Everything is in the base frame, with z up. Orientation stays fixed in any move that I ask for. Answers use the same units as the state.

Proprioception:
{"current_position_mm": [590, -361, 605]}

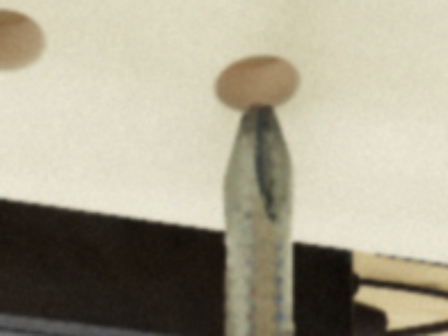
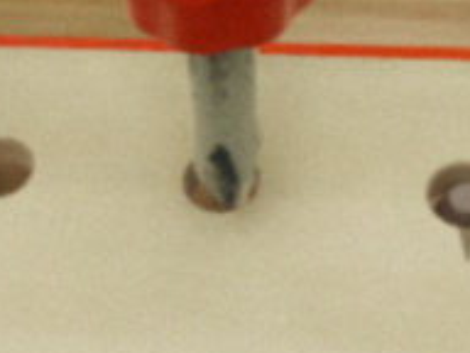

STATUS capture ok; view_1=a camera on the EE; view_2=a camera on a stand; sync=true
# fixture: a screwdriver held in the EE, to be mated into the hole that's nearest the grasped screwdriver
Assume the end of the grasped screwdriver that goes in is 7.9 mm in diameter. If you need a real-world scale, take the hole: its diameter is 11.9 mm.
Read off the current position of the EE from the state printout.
[590, -361, 605]

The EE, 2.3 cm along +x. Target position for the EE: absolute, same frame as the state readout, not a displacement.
[613, -361, 605]
